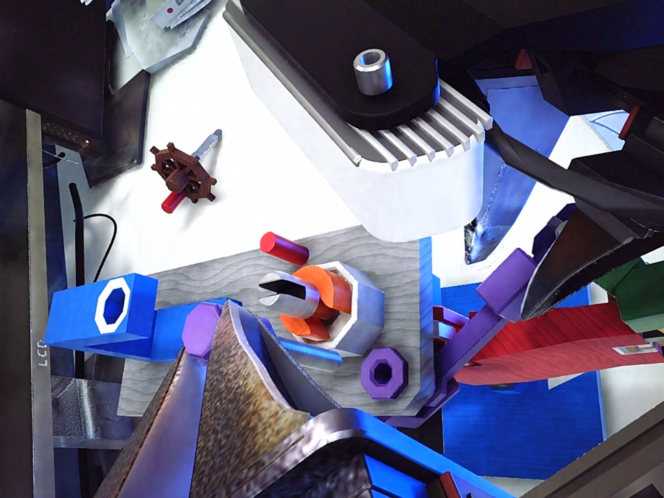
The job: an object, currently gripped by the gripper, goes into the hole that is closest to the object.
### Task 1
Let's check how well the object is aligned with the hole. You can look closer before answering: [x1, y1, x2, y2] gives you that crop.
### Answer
[260, 290, 410, 440]
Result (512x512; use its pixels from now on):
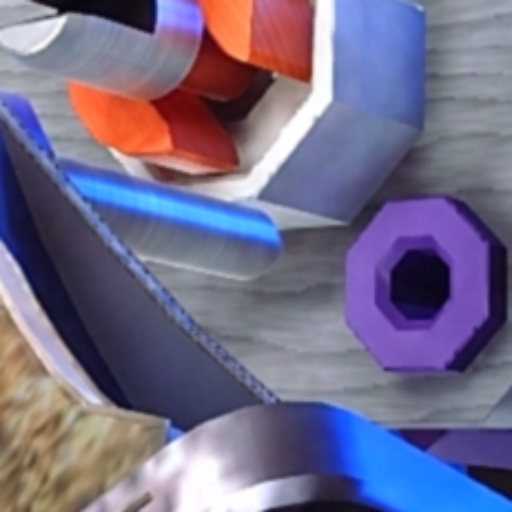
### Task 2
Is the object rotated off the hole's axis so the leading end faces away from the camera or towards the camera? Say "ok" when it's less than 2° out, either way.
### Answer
Away
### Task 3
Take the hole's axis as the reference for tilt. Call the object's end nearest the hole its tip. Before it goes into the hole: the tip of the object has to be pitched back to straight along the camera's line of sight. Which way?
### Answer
Toward the lens
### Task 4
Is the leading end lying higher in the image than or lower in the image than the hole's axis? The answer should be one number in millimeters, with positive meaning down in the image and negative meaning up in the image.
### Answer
0.0
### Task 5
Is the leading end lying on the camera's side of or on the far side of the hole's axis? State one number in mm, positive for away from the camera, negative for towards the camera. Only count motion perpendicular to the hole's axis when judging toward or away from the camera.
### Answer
2.3
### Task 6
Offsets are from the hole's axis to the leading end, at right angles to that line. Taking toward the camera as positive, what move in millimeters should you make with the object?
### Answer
2.3 mm
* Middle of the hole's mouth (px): (413, 282)
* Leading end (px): (266, 248)
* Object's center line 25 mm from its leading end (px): (111, 210)
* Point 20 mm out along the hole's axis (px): (302, 257)
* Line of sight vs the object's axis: 34°
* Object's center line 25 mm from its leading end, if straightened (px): (97, 209)
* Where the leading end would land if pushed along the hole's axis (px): (396, 278)
